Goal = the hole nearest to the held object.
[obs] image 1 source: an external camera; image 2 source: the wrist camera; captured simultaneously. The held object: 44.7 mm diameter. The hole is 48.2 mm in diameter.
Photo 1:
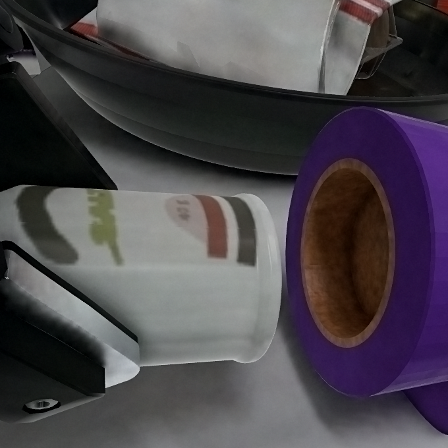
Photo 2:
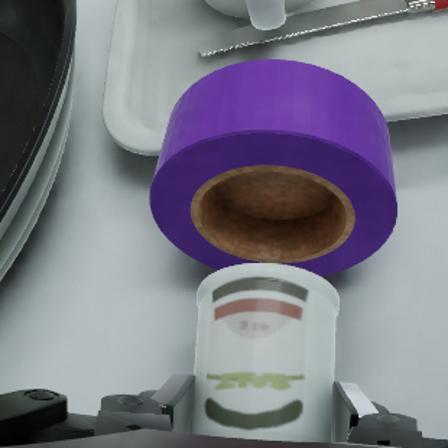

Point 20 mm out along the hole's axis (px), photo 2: (268, 273)
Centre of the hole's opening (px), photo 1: (339, 253)
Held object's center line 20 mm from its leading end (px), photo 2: (264, 357)
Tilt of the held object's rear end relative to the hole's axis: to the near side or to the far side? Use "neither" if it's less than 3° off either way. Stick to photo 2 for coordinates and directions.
neither
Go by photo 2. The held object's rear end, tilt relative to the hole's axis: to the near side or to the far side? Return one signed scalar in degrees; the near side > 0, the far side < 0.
1.0
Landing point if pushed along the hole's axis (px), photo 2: (272, 237)
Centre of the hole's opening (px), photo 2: (272, 220)
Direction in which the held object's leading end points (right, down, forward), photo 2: [0.01, -0.73, 0.68]
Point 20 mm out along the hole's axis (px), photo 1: (272, 252)
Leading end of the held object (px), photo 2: (268, 299)
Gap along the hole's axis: 23.4 mm
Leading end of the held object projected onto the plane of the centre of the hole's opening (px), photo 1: (327, 277)
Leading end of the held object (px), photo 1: (250, 278)
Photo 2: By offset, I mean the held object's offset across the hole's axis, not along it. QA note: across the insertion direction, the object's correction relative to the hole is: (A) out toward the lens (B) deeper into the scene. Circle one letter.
A
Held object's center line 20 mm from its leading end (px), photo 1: (168, 278)
